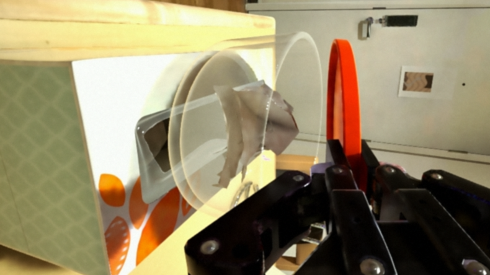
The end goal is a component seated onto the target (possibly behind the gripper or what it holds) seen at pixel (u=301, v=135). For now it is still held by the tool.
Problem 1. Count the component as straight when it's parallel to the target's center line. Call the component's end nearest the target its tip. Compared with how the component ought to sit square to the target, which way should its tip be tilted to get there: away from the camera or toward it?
Away from the camera
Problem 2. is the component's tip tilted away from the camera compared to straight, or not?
no
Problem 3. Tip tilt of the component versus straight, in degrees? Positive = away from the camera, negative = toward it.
-13°
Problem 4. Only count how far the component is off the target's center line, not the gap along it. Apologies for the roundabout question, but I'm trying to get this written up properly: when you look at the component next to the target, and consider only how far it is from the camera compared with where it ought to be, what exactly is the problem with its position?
It's too far from the camera
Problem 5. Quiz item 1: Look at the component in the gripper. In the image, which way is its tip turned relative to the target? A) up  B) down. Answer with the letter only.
B
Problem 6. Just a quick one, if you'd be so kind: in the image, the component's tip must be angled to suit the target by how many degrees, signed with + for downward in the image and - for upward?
-7°
